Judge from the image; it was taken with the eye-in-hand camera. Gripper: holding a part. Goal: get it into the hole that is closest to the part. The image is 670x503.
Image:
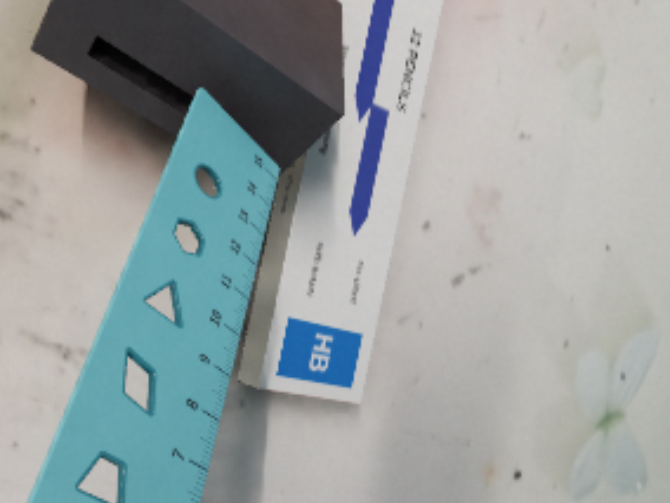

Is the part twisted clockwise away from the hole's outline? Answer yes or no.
Yes
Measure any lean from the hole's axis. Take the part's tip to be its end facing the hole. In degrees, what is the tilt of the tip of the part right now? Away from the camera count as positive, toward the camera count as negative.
+2°
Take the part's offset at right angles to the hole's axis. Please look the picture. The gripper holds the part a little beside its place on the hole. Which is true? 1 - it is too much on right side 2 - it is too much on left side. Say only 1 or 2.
1
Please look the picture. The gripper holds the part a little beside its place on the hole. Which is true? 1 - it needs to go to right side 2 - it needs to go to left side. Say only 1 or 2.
2
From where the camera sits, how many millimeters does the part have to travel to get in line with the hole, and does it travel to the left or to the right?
23.8 mm, to the left
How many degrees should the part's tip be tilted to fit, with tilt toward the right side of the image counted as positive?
-7°
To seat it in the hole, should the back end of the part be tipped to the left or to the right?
right
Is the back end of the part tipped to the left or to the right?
left
